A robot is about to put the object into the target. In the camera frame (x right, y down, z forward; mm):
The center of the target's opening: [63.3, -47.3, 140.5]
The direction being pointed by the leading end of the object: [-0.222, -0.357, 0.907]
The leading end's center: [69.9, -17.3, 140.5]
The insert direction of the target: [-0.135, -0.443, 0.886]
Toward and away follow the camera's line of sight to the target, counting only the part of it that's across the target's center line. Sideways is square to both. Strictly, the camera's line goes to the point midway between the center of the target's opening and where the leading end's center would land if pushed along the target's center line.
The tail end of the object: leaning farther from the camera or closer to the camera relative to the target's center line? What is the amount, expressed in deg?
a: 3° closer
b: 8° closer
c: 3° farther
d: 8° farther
c
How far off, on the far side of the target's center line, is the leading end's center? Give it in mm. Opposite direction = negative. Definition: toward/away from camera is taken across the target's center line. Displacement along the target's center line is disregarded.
14.4
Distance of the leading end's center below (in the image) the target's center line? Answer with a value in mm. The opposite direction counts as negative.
23.2
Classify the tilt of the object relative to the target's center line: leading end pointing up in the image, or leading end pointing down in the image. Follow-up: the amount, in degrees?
6° down
